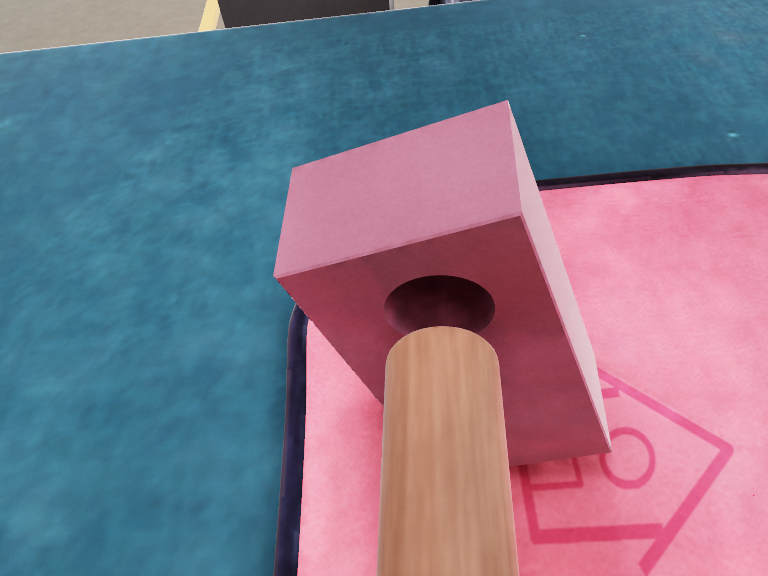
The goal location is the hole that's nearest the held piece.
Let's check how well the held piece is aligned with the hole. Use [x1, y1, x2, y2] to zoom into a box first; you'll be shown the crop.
[200, 110, 640, 550]
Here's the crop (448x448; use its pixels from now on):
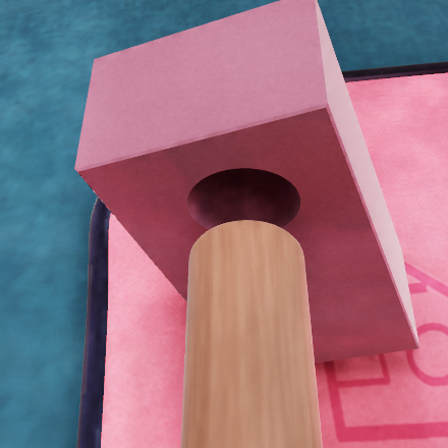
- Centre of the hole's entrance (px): (243, 204)
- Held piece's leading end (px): (246, 251)
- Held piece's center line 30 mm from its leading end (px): (249, 376)
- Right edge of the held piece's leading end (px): (301, 250)
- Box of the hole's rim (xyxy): [186, 168, 300, 236]
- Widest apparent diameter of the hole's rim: 114 px
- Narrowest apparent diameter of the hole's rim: 68 px
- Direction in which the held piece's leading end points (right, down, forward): [0.04, -0.72, 0.69]
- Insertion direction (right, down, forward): [0.04, -0.78, 0.63]
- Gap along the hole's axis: 12 mm
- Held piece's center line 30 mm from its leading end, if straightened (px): (248, 382)
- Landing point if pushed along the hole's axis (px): (245, 205)
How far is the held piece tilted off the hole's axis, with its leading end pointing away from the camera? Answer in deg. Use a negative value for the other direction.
5
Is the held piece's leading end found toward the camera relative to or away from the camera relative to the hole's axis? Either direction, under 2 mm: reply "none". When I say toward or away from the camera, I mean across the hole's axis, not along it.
none
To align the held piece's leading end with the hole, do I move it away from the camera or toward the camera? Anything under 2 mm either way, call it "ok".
ok
